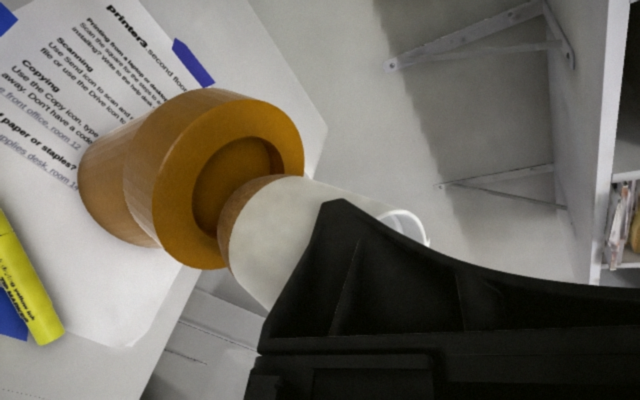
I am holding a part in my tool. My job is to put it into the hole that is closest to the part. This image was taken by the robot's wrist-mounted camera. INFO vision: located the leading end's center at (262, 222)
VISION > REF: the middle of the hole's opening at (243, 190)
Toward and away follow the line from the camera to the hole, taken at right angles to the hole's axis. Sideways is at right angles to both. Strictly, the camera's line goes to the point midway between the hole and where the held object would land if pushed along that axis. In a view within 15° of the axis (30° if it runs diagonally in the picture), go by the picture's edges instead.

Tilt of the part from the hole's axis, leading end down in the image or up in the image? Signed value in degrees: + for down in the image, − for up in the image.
1
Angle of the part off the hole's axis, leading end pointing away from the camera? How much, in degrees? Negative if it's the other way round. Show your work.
If it were straight, the part would be seen about 50° from end-on
It's seen about 38° from end-on
Its back end leans 50 - 38 = 12° toward the camera, so its leading end points away from the camera
Final answer: 12
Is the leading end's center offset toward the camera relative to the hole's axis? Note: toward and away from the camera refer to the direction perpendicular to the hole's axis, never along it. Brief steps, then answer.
Leading end at (262, 222), hole at (243, 190)
Gap along the axis ≈ 19.1 mm
Pushed straight in, it lands at (247, 212)
Its miss has a component of 14.8 px away from the camera
Scale that way ≈ 0.91 px/mm
Offset = 14.8 / 0.91 = 16.3 mm
Final answer: no
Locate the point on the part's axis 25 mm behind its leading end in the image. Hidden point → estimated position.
(281, 234)
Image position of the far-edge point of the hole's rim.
(273, 210)
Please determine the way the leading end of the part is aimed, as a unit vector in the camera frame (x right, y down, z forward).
[-0.65, -0.27, 0.71]
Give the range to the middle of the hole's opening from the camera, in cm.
25.0 cm
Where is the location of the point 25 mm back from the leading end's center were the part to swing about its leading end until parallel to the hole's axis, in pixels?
(285, 237)
